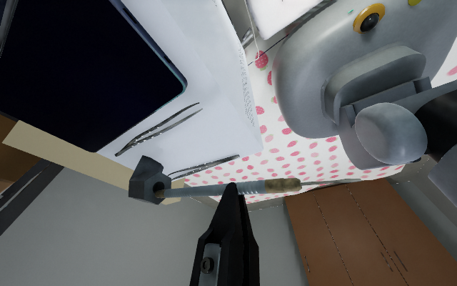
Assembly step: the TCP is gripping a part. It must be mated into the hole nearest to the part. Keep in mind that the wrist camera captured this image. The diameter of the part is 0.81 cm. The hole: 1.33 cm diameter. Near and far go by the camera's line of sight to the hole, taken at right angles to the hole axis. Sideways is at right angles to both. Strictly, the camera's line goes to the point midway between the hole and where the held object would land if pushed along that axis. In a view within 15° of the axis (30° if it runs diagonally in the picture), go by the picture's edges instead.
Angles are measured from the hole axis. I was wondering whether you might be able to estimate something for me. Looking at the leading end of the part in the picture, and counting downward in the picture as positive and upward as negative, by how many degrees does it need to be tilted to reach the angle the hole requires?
-6°
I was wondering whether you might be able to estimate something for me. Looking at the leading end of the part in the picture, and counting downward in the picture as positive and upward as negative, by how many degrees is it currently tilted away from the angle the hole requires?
+6°
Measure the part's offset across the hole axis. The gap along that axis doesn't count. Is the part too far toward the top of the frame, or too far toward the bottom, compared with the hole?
Too far toward the bottom
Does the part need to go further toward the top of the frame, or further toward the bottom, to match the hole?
Further toward the top
